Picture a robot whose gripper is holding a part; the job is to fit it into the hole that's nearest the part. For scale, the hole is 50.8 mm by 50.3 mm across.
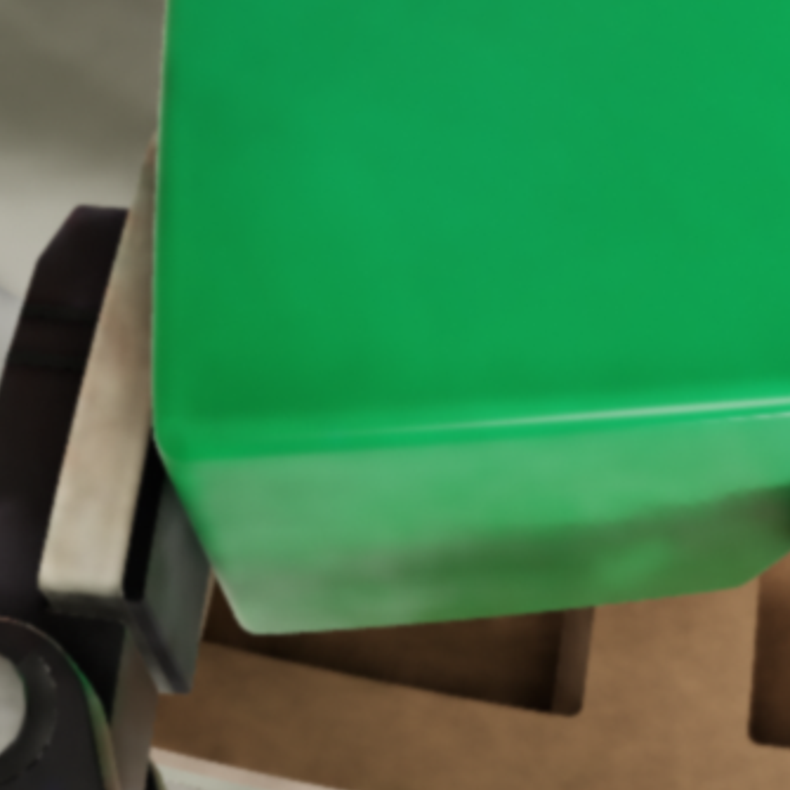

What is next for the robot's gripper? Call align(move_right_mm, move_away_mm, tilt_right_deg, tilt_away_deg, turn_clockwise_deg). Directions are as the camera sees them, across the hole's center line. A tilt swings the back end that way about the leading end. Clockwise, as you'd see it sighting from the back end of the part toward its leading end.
align(-0.6, 0.1, 3, 3, 16)

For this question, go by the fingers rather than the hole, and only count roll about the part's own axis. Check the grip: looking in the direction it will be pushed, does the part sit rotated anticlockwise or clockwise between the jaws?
It sits rotated anticlockwise between the jaws.

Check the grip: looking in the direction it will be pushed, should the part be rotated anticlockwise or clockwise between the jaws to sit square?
It should be rotated clockwise between the jaws.
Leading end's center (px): (470,376)
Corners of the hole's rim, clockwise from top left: (278,286), (623,366), (580,718), (183,636)
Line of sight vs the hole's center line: 21°
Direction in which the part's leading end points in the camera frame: [-0.12, 0.44, 0.89]
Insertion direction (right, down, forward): [-0.19, 0.46, 0.87]
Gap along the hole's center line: 0.0361 m
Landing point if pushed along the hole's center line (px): (423,495)
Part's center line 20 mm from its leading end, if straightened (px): (511,275)
